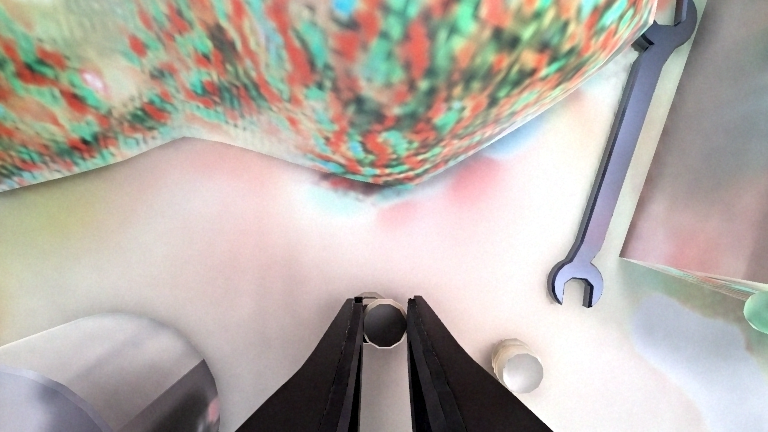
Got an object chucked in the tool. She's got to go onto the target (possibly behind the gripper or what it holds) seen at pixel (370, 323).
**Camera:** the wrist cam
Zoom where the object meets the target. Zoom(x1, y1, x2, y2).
zoom(310, 260, 430, 380)
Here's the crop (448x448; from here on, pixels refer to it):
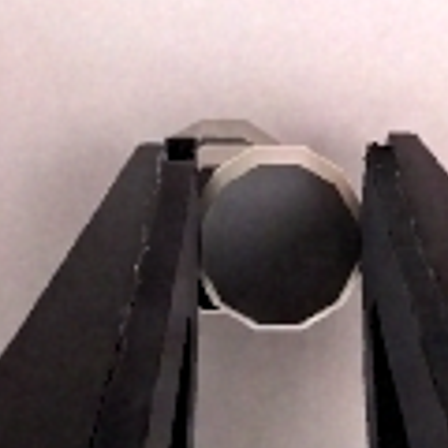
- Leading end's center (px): (278, 229)
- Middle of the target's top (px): (225, 237)
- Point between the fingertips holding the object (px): (279, 192)
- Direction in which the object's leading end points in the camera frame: [-0.02, 0.08, 1.00]
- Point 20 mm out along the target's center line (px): (217, 337)
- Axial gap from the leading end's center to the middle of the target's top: 2.9 mm
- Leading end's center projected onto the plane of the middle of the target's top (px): (277, 217)
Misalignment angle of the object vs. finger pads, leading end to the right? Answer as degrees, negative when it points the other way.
-0.1
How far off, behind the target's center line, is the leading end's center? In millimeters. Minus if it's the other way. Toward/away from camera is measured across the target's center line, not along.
-1.9
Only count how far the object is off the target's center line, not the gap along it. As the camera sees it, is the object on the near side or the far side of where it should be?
the near side
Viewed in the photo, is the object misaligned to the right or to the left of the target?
Right
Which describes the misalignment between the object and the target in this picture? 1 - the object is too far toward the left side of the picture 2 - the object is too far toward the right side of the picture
2
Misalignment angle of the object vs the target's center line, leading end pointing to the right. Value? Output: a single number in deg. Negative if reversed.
0.2
